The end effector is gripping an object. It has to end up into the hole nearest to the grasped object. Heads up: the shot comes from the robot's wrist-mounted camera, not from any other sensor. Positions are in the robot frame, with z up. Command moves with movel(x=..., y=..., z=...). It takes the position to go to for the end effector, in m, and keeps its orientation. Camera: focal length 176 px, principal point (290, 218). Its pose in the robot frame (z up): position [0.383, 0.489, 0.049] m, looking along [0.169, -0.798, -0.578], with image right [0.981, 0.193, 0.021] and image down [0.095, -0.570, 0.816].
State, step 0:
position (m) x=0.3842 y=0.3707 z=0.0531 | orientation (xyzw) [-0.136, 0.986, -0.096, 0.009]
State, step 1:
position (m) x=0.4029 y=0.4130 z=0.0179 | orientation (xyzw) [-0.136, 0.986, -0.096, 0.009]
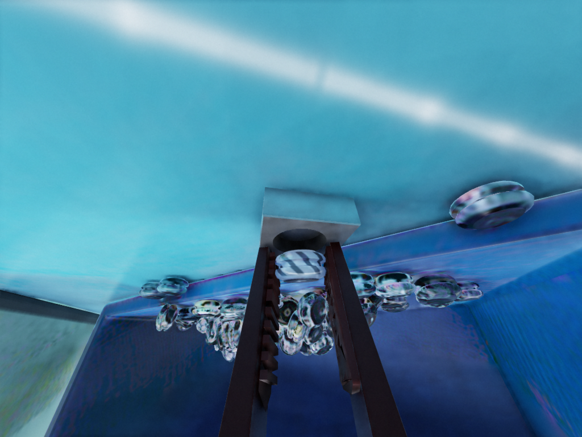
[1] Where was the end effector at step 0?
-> x=0.3842 y=0.3707 z=0.0531
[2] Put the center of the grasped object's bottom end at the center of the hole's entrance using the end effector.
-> movel(x=0.4017, y=0.4186, z=0.0156)
